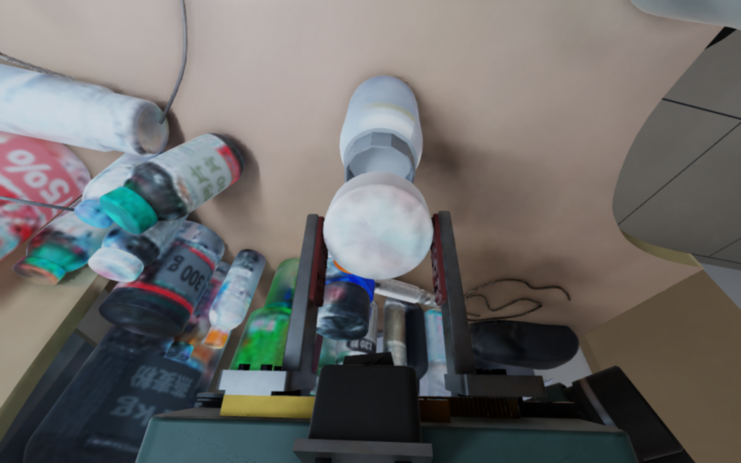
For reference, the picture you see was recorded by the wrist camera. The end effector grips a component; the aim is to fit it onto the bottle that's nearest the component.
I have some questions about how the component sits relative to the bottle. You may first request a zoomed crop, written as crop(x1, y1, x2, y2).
crop(250, 60, 470, 280)
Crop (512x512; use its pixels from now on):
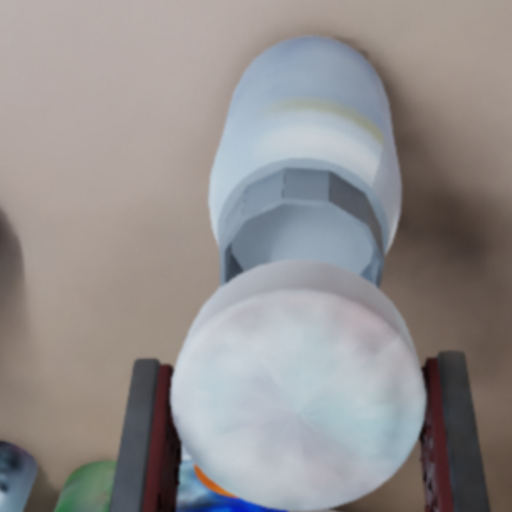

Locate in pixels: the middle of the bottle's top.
(300, 274)

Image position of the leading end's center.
(298, 368)

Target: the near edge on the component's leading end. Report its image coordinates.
(305, 257)

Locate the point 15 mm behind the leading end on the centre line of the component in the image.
(297, 401)

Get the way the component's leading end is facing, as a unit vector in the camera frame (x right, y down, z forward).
[0.05, -0.49, 0.87]

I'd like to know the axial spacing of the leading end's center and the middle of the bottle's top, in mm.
40.5 mm

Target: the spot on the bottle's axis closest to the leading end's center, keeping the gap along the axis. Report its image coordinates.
(293, 378)

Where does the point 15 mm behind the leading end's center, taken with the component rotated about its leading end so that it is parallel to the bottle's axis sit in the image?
(296, 417)

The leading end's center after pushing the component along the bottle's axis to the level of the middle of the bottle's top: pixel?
(304, 264)

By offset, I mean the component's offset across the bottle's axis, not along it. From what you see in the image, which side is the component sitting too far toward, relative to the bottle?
The right

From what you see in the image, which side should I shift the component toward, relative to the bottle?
The left

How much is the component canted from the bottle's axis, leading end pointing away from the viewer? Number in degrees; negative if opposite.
+17

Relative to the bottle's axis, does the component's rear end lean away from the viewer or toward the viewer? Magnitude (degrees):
toward, 17 deg

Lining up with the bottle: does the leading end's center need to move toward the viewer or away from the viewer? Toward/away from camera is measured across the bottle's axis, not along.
away

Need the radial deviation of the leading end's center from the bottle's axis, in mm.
3.3 mm
